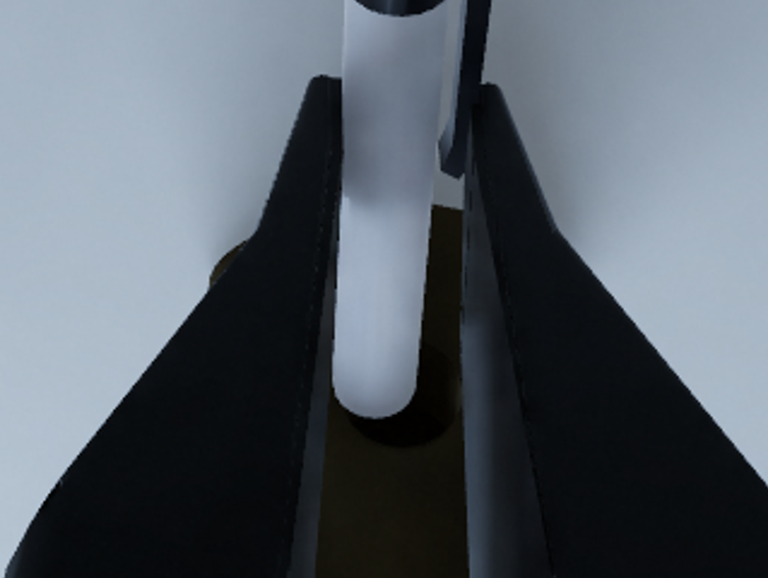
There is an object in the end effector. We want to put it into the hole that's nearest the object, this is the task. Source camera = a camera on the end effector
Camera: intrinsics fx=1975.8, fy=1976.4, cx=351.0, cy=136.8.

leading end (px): (374, 384)
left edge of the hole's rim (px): (339, 388)
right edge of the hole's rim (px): (462, 395)
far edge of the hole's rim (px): (403, 337)
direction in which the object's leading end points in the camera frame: [-0.03, 0.67, 0.74]
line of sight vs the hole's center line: 27 degrees
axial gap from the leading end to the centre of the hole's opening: 3.1 mm
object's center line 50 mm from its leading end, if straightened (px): (383, 151)
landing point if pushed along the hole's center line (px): (373, 395)
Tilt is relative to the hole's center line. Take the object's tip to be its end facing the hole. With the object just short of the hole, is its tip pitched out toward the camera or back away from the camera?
Out toward the camera
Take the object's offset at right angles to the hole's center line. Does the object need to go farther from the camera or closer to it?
Farther from the camera, by 0.8 mm.
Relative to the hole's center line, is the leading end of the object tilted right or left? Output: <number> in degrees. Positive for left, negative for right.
1
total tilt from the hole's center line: 8 degrees
